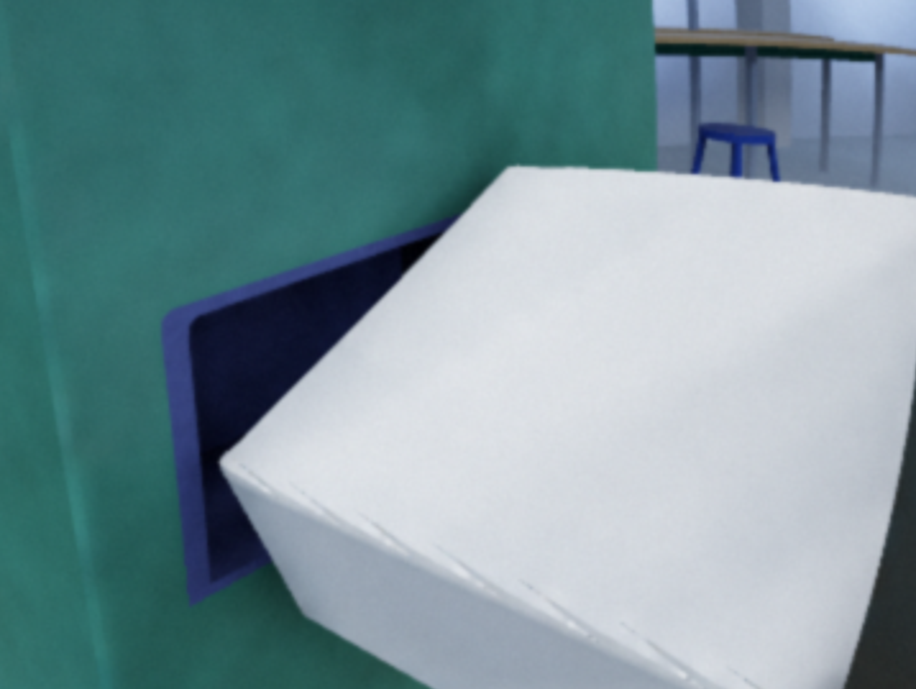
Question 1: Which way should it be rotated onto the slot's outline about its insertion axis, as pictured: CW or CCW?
CW
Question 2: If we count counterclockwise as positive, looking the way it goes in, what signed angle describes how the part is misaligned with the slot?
22°
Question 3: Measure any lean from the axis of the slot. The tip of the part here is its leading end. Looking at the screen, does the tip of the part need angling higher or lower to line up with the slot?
Higher
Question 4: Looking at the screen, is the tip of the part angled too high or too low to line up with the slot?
Too low
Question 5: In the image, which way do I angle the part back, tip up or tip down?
Tip up
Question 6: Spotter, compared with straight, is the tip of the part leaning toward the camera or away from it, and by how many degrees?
Away from the camera, 4°
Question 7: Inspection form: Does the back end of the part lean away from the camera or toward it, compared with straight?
The back end leans 4° toward the camera.
